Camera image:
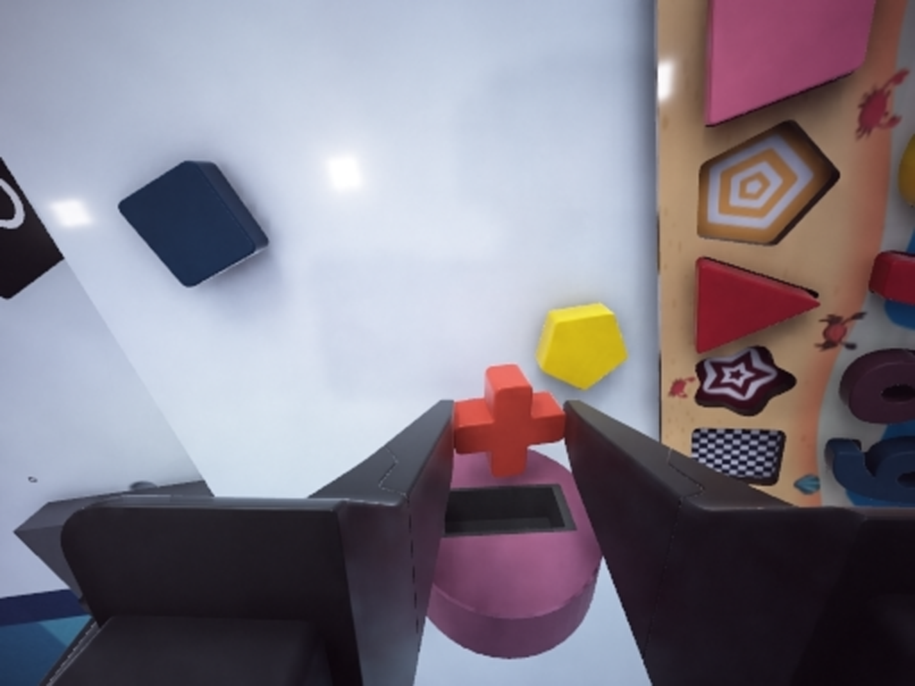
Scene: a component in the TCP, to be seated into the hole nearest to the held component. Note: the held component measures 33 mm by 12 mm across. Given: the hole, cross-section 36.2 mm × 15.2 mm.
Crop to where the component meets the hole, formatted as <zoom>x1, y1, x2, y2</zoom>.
<zoom>350, 300, 630, 580</zoom>
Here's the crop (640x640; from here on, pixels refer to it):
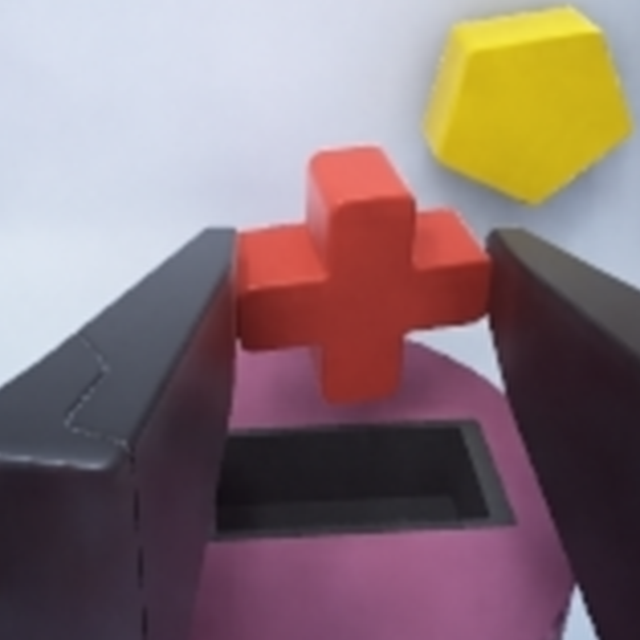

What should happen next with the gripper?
Turn the component 7.3° clockwise, as seen from its rear end. Shift the component 8.4 mm towards the camera. Then guide it straight in.

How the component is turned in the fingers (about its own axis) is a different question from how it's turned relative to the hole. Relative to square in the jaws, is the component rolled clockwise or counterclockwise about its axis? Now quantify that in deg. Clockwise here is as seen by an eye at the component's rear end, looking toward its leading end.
11.5° counterclockwise

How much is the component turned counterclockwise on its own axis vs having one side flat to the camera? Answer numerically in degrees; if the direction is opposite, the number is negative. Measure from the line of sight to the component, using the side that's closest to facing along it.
18.3

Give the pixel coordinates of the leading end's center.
[349, 371]

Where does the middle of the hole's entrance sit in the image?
[343, 475]

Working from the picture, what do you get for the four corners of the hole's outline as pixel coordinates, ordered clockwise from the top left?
[210, 437], [459, 425], [492, 518], [210, 532]

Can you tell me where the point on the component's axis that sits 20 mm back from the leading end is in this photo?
[355, 255]

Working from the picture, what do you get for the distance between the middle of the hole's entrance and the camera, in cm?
12.4 cm

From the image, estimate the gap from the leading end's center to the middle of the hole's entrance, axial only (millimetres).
10.7

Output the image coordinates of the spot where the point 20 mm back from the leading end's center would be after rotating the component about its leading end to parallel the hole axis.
[354, 254]

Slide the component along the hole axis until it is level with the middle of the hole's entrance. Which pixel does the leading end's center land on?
[346, 427]

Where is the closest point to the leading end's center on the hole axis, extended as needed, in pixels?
[345, 418]
